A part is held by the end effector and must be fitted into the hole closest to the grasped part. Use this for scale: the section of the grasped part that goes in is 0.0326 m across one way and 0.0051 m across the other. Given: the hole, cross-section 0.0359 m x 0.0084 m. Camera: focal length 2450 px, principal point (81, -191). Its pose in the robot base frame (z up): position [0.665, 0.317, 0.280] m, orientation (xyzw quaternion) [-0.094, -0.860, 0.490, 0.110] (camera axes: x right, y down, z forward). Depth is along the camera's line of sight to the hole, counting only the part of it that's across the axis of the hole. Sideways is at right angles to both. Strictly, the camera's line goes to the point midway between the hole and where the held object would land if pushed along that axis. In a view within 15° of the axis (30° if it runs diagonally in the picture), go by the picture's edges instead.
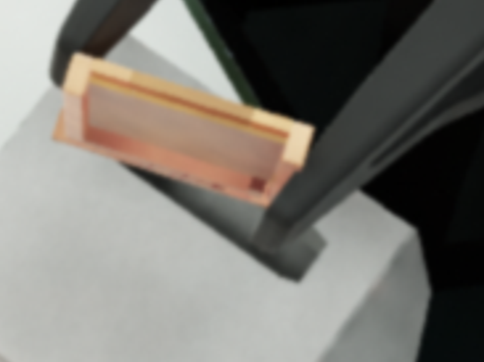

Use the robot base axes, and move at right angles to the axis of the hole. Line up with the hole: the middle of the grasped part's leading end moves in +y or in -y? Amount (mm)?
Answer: -y, 1 mm
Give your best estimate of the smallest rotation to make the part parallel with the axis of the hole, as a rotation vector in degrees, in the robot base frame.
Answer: [9, 5, -8]
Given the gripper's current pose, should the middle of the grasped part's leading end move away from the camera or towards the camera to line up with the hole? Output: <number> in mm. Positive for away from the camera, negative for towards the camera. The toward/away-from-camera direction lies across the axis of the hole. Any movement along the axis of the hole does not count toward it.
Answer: 1
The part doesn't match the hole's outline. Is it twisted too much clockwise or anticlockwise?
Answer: anticlockwise
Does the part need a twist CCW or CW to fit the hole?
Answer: It needs a 20° twist CW.
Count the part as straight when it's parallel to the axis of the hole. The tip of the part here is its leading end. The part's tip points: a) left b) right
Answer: a
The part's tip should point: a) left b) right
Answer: b
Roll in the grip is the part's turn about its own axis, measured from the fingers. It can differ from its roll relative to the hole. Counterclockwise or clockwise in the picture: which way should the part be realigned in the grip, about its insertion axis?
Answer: clockwise
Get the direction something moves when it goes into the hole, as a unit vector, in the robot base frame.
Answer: [-0.40, -0.46, -0.79]
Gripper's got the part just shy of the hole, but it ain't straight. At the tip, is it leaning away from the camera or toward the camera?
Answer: Away
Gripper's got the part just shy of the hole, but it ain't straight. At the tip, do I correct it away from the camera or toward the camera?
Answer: Toward
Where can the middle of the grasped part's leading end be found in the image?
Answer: (177, 163)
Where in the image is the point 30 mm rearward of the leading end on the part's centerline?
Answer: (186, 118)
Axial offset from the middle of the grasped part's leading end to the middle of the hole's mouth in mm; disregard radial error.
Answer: 16 mm
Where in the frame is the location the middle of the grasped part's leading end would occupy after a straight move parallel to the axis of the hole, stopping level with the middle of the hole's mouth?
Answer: (196, 200)
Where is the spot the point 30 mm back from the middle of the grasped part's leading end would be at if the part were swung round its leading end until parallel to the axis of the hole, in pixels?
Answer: (139, 85)
